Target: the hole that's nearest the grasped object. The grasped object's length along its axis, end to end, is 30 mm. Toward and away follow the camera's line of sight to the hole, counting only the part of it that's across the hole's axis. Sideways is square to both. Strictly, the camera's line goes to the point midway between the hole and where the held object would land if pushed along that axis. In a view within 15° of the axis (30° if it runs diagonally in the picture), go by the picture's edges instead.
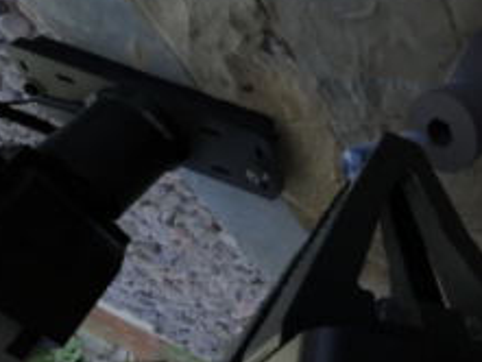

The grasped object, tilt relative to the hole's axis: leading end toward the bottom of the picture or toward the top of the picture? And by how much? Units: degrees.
Down, 7°
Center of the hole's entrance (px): [439, 133]
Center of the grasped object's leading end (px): [415, 144]
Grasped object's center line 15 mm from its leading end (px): [385, 154]
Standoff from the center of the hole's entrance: 14.0 mm
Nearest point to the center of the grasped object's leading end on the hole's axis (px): [416, 146]
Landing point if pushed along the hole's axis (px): [439, 132]
